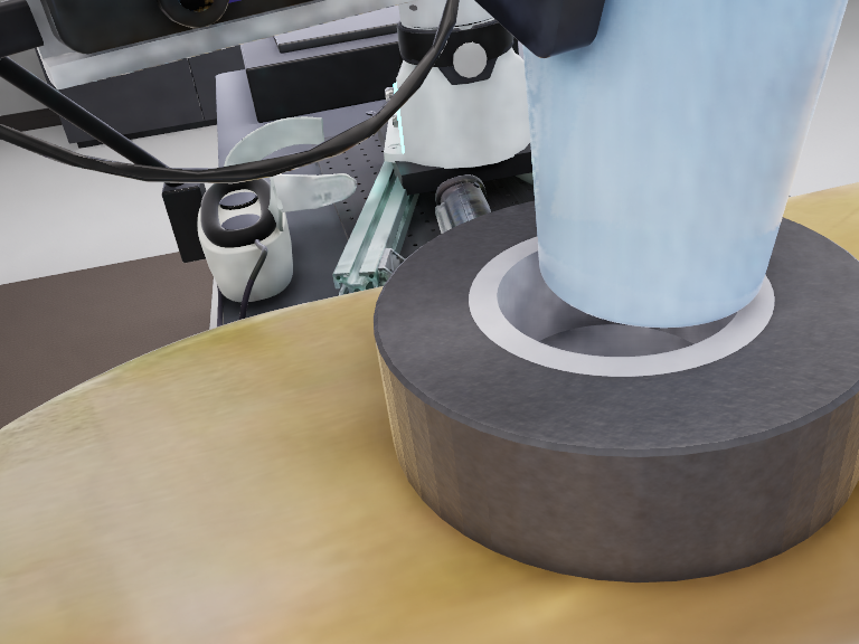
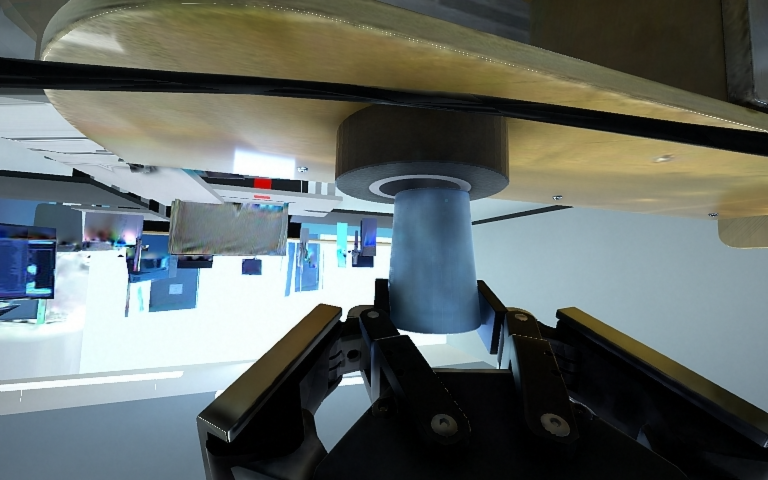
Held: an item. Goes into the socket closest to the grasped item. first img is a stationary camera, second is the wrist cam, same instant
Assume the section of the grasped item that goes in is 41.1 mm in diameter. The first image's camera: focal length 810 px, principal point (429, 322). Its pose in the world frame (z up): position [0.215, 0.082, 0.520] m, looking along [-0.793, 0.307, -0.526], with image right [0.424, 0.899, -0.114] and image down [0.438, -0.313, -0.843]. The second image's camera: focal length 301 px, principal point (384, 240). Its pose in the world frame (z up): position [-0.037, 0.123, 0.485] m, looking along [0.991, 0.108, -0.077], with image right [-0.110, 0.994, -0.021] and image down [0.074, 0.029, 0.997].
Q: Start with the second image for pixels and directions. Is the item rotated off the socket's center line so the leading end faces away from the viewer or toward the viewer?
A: toward
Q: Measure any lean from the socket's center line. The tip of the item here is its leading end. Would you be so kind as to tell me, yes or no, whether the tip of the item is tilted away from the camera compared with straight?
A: No
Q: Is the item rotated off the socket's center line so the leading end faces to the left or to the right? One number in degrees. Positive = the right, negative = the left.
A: -1
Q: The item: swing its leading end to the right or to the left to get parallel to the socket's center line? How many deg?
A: right, 1°
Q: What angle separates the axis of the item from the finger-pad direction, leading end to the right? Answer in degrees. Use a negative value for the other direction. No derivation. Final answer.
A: -1
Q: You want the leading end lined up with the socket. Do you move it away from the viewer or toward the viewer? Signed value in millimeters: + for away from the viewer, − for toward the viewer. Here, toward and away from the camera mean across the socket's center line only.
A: -2.0
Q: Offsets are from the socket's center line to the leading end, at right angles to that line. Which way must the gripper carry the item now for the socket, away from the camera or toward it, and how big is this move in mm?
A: Toward the camera, 2.0 mm.
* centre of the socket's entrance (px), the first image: (615, 288)
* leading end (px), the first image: (647, 269)
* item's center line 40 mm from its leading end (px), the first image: (671, 38)
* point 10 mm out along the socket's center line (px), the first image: (615, 237)
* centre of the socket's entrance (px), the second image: (419, 189)
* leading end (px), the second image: (431, 193)
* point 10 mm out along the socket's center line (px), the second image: (418, 208)
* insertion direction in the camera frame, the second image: [0.02, -1.00, 0.08]
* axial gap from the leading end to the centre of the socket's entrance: 1.9 mm
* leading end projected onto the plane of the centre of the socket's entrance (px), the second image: (431, 190)
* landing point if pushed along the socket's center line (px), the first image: (647, 278)
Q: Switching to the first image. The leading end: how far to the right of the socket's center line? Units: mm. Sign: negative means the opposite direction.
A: 5.5
